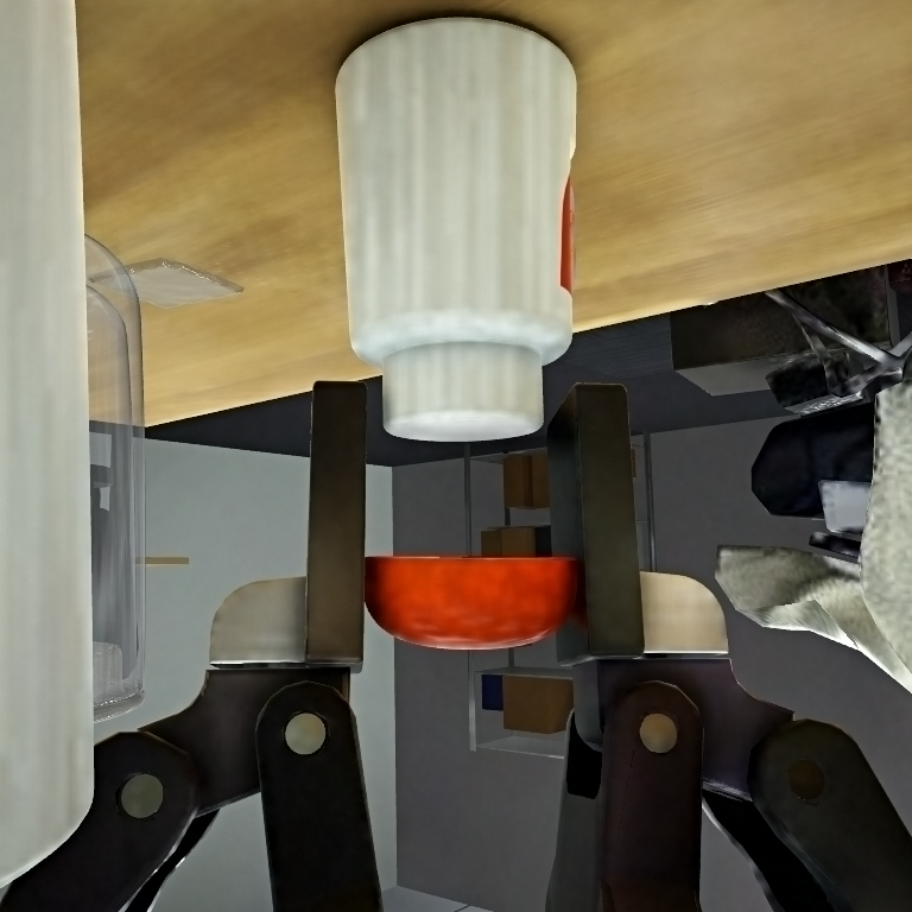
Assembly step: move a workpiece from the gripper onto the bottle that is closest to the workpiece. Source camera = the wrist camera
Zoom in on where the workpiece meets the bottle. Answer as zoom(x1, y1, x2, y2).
zoom(290, 280, 680, 670)
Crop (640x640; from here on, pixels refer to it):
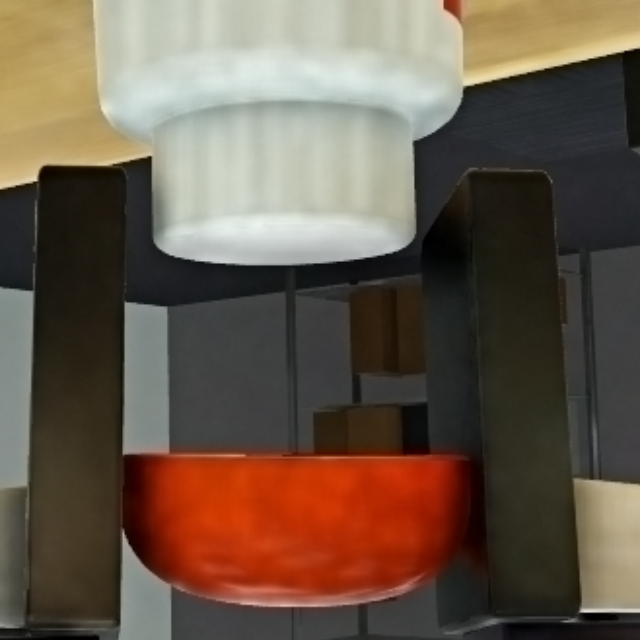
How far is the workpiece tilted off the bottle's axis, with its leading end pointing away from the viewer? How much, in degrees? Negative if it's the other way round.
-2
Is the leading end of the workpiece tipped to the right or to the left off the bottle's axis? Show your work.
Leading end at x=294, y=454
10 mm back along its center line: x=294, y=575
If it were straight, that would be at x=297, y=576
The difference has a component of 3.2 px to the left
At about 12.0 px/mm, that's 3.2 / 12.0 = 0.3 mm
Its back end leans asin(0.3 / 10) = 2° that way, so its leading end points to the right
Final answer: Right
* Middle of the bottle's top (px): x=284, y=247
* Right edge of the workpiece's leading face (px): x=472, y=455
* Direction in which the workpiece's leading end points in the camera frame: [0.00, -0.99, 0.10]
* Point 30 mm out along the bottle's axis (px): x=293, y=613
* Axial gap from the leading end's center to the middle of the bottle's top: 17.2 mm
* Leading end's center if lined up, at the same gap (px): x=289, y=454
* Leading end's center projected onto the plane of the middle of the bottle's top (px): x=290, y=252
